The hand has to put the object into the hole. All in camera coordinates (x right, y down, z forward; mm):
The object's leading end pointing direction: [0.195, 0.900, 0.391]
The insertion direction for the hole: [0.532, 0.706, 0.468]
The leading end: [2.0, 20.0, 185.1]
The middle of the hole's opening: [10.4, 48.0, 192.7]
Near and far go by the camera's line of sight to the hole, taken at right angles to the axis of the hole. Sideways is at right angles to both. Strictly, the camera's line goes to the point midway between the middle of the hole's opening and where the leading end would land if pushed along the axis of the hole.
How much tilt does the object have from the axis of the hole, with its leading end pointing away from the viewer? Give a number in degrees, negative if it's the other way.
0
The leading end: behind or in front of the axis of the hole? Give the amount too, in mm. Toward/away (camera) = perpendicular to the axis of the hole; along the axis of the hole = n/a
5.1 mm behind
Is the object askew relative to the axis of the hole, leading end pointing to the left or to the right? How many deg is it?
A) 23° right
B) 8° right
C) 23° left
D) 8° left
C
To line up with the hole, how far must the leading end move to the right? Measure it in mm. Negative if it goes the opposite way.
-10.7
